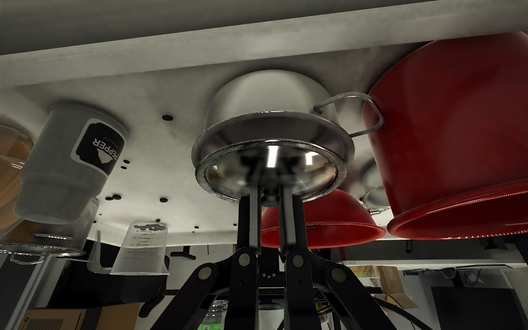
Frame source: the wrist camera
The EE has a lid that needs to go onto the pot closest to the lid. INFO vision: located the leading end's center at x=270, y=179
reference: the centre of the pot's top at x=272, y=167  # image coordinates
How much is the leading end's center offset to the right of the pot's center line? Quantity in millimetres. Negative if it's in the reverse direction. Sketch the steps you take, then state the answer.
Leading end at x=270, y=179, pot at x=272, y=167
Gap along the axis ≈ 4.2 mm
Pushed straight on, it lands at x=270, y=173
Its miss has a component of 2.3 px left
Scale that way ≈ 1.53 px/mm
Offset = 2.3 / 1.53 = 1.5 mm
Answer: -1.5

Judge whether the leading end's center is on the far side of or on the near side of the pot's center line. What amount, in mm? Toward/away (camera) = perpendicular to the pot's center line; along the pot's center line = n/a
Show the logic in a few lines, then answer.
Leading end at x=270, y=179, pot at x=272, y=167
Gap along the axis ≈ 4.2 mm
Pushed straight on, it lands at x=270, y=173
Its miss has a component of 6.8 px to the far side
Scale that way ≈ 0.72 px/mm
Offset = 6.8 / 0.72 = 9.4 mm
Answer: 9.4 mm to the far side
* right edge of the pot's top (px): x=351, y=164
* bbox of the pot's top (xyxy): [190, 110, 354, 195]
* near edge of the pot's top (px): x=271, y=110
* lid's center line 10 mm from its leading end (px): x=270, y=193
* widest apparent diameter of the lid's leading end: 132 px
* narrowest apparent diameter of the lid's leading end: 58 px
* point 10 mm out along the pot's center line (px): x=272, y=181
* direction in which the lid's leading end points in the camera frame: [-0.01, -0.87, 0.49]
